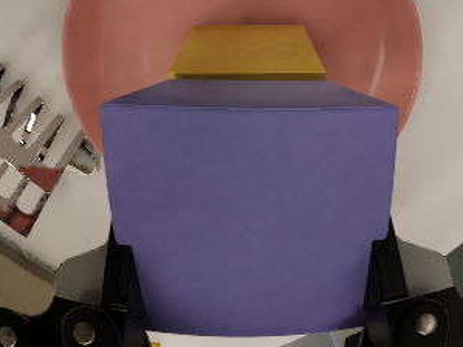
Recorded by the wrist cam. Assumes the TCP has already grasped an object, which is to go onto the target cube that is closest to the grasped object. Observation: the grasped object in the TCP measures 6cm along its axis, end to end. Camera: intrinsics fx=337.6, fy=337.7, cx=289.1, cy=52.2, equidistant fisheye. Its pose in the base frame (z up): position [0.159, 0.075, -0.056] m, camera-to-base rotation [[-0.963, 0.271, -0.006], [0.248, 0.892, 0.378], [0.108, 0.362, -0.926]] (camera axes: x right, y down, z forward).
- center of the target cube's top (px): (248,140)
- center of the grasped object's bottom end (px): (249,158)
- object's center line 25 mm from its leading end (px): (249,184)
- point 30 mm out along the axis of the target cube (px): (248,192)
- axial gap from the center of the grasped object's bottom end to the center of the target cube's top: 13 mm
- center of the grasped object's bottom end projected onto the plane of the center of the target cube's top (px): (249,138)

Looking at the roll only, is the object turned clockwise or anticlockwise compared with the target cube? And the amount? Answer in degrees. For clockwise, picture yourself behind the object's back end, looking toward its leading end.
clockwise, 1°

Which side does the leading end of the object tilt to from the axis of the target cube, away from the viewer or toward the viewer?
away

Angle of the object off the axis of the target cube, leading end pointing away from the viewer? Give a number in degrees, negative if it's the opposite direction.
21

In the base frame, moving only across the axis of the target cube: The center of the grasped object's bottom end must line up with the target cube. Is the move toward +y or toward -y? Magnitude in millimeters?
+y, 1 mm

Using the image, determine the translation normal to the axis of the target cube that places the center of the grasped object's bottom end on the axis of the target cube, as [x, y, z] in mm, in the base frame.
[0.6, 0.7, 0.0]

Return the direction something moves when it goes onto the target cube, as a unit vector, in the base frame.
[0.00, 0.00, -1.00]

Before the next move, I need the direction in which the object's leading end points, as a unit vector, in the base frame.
[0.11, 0.34, -0.93]
